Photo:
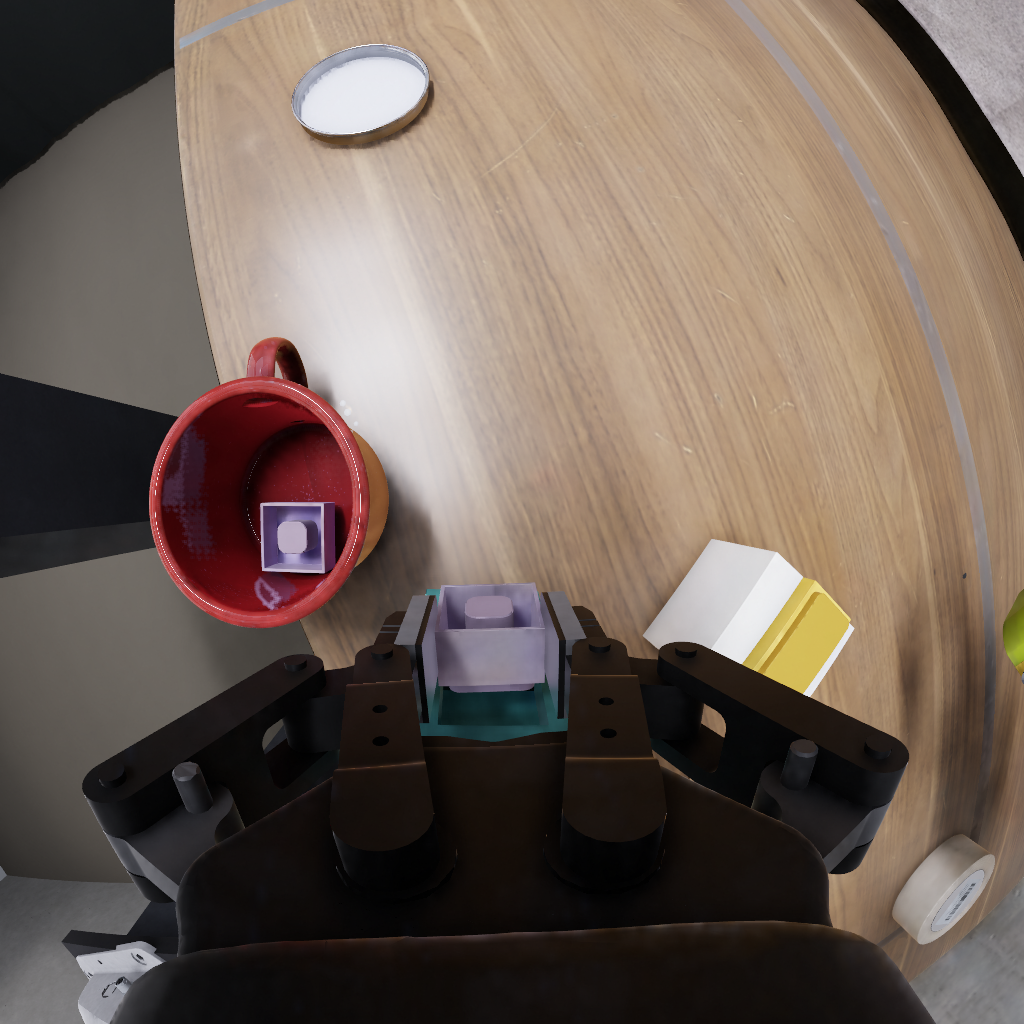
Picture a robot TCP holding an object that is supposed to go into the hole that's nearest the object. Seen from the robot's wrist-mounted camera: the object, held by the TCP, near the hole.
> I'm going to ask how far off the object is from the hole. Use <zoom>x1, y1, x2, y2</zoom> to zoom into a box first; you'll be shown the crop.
<zoom>350, 560, 590, 800</zoom>
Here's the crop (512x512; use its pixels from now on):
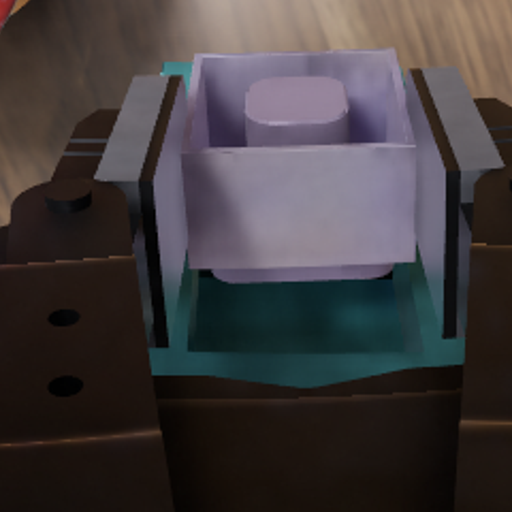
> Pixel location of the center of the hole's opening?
(301, 280)
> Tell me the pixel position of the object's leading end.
(301, 231)
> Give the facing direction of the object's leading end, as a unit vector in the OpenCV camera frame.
[0.01, 0.96, 0.29]
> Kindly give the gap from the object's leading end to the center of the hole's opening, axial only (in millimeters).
11.9 mm
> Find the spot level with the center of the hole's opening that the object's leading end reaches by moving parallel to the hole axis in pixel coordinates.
(299, 290)
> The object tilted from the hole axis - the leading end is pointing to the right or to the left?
Right
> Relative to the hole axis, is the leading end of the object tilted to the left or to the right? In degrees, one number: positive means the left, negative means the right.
-4
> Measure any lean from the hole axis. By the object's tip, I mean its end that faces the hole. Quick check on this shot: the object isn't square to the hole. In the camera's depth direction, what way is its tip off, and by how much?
Toward the camera, 2°
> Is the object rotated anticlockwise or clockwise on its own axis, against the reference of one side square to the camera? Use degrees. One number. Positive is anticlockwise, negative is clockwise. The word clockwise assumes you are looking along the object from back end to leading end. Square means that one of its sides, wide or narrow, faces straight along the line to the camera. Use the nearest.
0
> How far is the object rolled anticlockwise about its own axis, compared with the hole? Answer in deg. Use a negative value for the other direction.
-1
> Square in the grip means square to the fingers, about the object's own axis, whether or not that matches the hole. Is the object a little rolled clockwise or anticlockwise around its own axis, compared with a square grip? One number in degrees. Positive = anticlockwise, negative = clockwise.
0
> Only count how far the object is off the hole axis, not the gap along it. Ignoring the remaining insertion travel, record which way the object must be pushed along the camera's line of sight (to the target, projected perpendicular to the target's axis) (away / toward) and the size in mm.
Away, 2.7 mm
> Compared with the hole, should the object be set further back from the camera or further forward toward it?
Further back
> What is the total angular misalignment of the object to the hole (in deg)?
4 degrees
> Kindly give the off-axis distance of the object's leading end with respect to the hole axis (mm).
2.7 mm
